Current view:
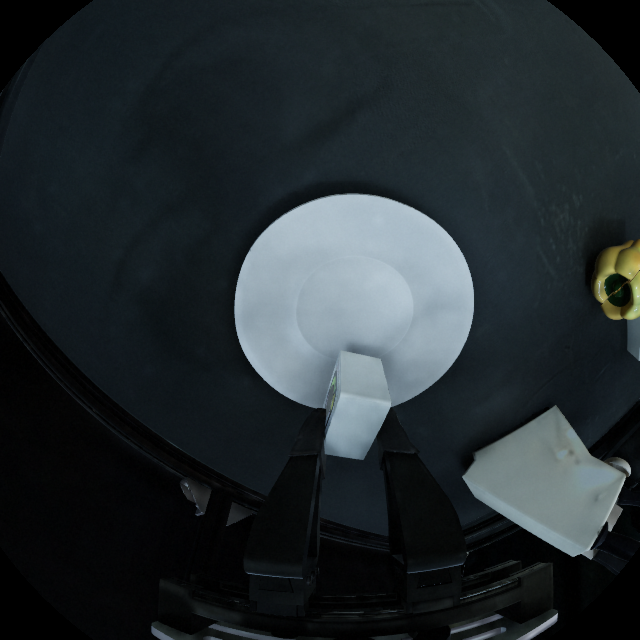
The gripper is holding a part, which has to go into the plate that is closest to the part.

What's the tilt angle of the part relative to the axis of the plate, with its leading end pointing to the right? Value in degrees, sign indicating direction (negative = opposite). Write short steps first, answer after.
Leading end at (350, 382)
30 mm back along its center line: (352, 421)
If it were straight, that would be at (353, 425)
The difference has a component of 0.8 px to the left
At about 2.24 px/mm, that's 0.8 / 2.24 = 0.4 mm
Its back end leans asin(0.4 / 30) = 1° that way, so its leading end points to the right
=> +1

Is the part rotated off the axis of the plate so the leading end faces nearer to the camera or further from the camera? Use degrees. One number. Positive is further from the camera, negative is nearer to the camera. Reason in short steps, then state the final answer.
If it were straight, the part would be seen about 41° from end-on
It's seen about 36° from end-on
Its back end leans 41 - 36 = 5° nearer to the camera, so its leading end points further from the camera
=> +5

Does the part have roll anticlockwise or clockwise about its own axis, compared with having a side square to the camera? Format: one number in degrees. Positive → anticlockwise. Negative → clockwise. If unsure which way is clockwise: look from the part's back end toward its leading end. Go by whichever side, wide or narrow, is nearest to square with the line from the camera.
-19

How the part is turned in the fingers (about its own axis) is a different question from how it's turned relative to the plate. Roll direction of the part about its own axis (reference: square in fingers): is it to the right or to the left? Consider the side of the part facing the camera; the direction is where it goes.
right

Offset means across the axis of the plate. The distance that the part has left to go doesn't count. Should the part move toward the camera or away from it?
toward

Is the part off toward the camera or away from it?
away

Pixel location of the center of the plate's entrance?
(357, 325)

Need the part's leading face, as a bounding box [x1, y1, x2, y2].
[323, 348, 380, 411]

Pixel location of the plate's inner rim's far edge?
(365, 410)

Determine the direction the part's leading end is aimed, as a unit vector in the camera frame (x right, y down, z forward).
[0.06, -0.38, 0.92]

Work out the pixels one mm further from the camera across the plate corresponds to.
1.8

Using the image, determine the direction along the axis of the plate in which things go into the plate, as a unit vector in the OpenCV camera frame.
[0.04, -0.47, 0.88]

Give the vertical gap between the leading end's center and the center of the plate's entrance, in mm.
3.2

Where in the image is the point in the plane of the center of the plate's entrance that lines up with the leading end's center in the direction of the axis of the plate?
(350, 378)
